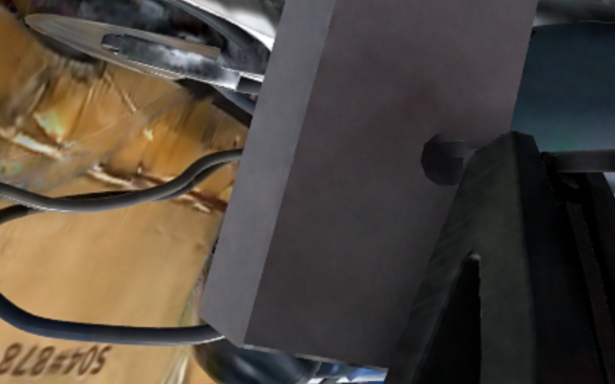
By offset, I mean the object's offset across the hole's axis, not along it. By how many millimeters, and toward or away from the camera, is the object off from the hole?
4 mm away from the camera.
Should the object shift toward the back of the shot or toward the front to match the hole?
Toward the front
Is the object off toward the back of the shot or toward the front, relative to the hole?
Toward the back
